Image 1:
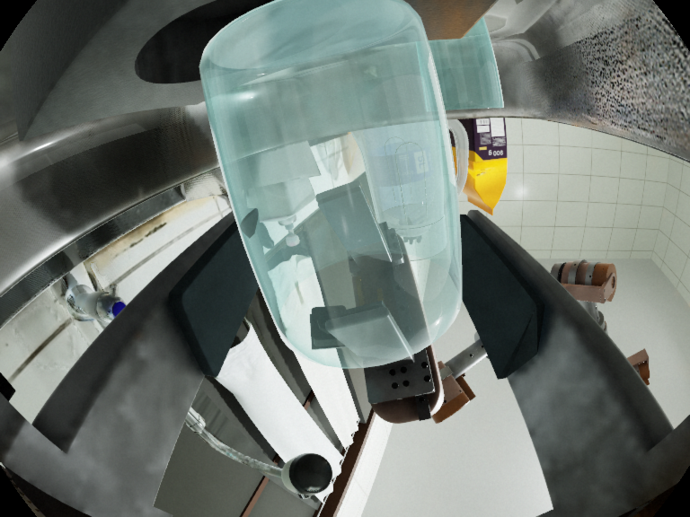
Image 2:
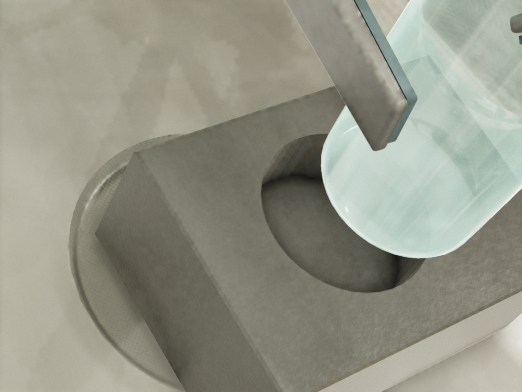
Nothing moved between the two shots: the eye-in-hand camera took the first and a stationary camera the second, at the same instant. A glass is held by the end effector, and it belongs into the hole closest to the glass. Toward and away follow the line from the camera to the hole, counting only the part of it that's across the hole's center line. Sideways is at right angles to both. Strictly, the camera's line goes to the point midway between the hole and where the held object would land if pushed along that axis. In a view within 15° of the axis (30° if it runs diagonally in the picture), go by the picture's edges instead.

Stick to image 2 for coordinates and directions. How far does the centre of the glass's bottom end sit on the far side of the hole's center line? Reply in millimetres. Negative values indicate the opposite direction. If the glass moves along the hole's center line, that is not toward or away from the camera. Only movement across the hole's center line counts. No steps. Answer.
+15
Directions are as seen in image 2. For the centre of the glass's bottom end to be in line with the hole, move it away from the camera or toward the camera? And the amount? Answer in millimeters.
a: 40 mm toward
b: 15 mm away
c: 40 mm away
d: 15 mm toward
d
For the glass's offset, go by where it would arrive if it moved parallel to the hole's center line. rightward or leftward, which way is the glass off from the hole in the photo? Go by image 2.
rightward
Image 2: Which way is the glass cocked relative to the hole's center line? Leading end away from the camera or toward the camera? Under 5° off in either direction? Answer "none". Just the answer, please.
none
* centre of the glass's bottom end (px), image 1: (308, 36)
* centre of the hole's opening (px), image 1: (241, 44)
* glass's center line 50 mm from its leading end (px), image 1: (352, 230)
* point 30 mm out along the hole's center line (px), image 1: (266, 151)
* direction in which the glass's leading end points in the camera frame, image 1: [-0.21, -0.87, -0.45]
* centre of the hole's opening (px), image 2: (347, 210)
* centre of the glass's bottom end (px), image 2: (397, 186)
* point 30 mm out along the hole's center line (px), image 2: (390, 154)
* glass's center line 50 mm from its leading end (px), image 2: (478, 85)
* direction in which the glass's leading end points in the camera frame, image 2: [-0.34, 0.53, 0.78]
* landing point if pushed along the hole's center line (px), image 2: (391, 194)
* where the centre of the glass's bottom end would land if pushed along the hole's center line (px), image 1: (305, 21)
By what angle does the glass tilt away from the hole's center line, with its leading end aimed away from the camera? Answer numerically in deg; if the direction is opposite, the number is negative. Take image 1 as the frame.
+1
